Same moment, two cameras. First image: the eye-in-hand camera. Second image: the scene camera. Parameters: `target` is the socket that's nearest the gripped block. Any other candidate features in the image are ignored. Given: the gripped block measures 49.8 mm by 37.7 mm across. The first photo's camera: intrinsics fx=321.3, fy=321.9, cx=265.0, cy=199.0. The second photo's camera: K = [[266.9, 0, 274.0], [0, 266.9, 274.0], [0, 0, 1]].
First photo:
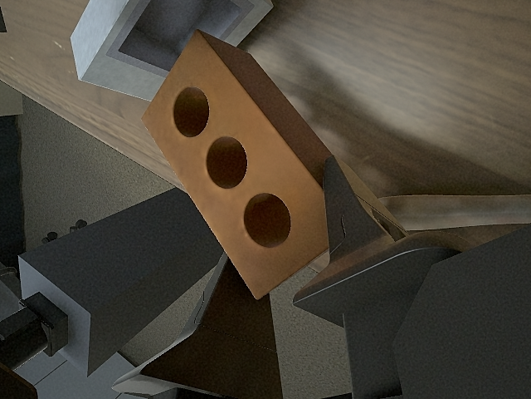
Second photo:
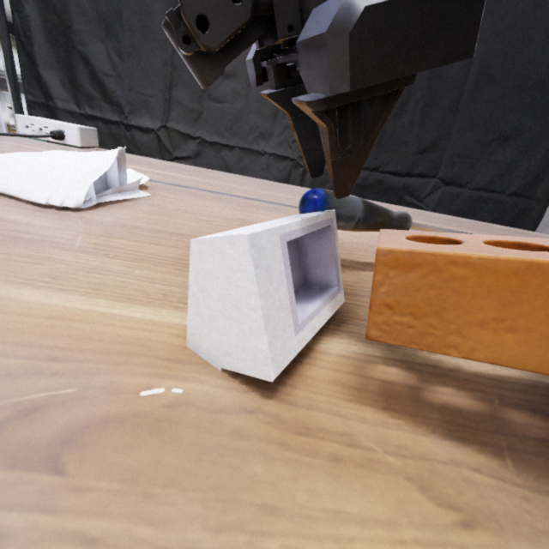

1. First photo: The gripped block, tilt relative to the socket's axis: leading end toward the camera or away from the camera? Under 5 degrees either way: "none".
none
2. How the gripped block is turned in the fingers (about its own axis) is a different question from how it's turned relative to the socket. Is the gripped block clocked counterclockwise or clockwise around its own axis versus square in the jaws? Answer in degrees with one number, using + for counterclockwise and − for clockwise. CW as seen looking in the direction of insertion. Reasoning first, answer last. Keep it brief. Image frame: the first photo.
Across its leading end, its midline runs from (170, 122) to (226, 41)
Square in the fingers, that would run from (174, 122) to (222, 40)
So it's rolled about 5° clockwise
So: -5
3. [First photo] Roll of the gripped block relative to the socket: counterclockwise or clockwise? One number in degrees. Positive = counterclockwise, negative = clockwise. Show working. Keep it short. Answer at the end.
Across its leading end, its midline runs from (170, 122) to (226, 41)
Matched to the socket, that would run from (171, 122) to (225, 41)
So it's rolled about 1° clockwise
So: -1
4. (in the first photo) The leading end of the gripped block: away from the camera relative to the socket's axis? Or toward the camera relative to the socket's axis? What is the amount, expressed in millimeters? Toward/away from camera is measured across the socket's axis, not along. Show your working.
The first photo: leading end at (196, 85), socket at (180, 30)
The second photo: leading end at (373, 276), socket at (316, 269)
Let g be the gap along the axis, d the offset away from the first photo's camera, and s the offset to the right in the first photo
s ≈ -1.4 mm
In the first photo it looks 23.8 mm out along the axis: 0.67 g + 0.74 d = 23.8
In the second photo it looks 25.7 mm out along the axis: 0.9 g - 0.18 d + 0.39 s = 25.7
Solving: g = 30.1 mm, d = 4.9 mm
So: 4.9 mm away
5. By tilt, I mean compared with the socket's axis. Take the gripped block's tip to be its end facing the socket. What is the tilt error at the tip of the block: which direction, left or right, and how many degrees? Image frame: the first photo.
Left, 15°
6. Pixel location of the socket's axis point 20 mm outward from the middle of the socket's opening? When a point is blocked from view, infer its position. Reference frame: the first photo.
(191, 61)
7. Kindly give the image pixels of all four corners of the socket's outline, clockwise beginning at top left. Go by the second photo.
(286, 241), (330, 224), (337, 288), (299, 324)
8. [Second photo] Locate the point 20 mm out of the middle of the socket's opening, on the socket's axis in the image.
(353, 268)
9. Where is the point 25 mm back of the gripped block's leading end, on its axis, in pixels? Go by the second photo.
(435, 284)
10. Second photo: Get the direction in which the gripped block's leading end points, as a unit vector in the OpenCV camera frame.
[-0.93, -0.12, 0.35]
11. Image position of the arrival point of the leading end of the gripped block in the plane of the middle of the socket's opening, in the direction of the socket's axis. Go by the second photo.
(314, 276)
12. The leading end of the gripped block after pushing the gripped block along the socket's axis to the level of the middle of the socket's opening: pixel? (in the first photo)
(180, 38)
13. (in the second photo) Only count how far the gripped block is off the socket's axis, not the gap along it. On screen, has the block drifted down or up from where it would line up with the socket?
Down
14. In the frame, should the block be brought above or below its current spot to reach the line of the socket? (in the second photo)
Above
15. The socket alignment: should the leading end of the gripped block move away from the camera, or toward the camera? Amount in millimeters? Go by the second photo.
3.2 mm away
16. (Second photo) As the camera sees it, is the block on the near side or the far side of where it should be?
the near side
